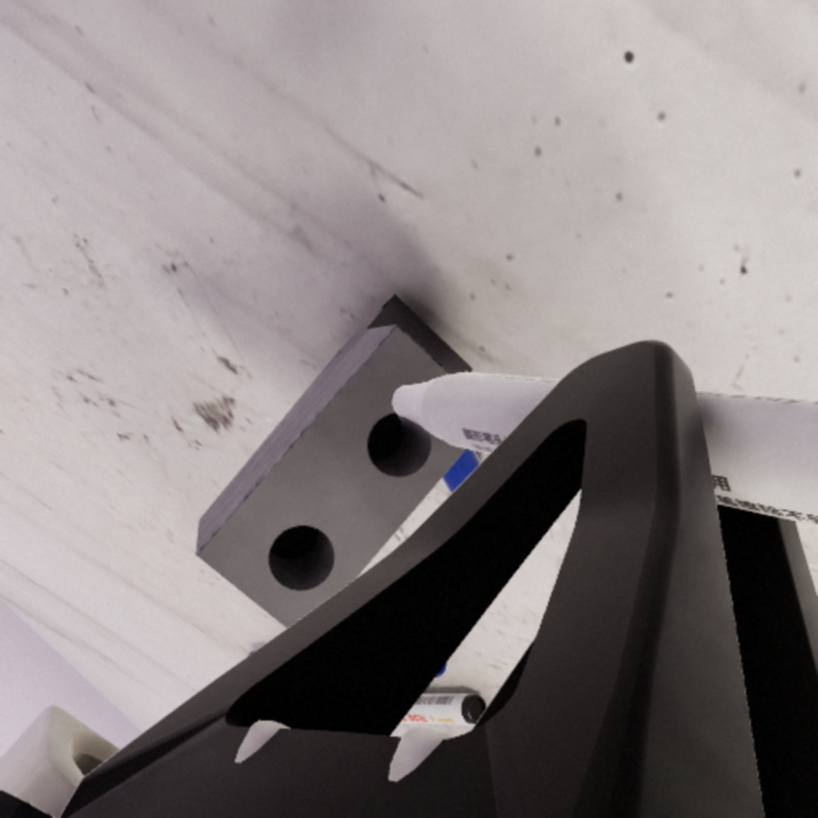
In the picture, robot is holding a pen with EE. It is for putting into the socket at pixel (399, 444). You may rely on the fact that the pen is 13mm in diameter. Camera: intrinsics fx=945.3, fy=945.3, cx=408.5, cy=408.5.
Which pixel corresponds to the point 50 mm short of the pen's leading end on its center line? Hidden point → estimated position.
(541, 421)

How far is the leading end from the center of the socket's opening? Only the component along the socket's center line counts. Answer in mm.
Unclear from nearly end-on: roughly 30 to 54 mm. A look from the side would help.

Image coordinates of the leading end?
(393, 399)

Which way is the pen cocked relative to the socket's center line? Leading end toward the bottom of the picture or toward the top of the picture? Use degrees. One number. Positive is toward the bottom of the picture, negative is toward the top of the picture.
-1

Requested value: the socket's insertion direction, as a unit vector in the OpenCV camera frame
[-0.20, -0.06, 0.98]

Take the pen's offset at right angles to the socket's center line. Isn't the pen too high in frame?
Yes

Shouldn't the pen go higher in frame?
No

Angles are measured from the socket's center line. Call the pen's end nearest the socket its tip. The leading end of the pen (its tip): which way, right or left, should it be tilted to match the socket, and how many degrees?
Right, 16°

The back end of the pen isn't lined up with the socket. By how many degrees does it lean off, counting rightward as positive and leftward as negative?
+16°
